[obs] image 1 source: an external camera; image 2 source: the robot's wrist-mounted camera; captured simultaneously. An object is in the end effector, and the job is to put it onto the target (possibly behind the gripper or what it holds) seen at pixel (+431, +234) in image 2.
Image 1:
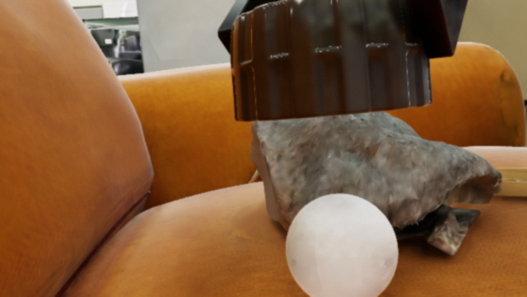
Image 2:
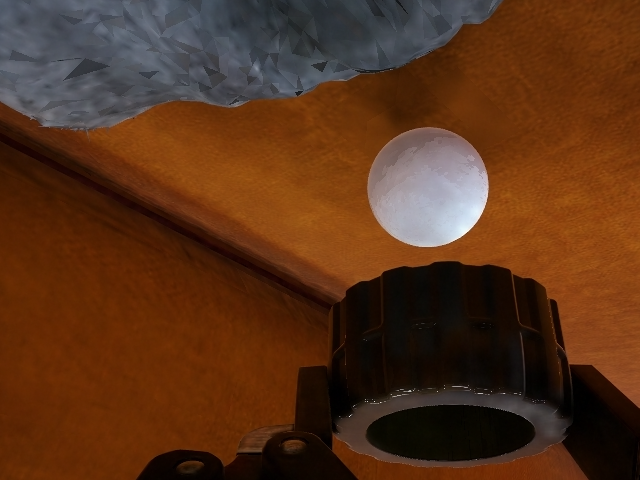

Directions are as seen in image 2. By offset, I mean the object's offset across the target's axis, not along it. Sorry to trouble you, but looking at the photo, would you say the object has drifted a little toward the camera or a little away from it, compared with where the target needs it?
away

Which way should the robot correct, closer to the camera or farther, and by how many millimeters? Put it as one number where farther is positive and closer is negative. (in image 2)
-2.6 mm
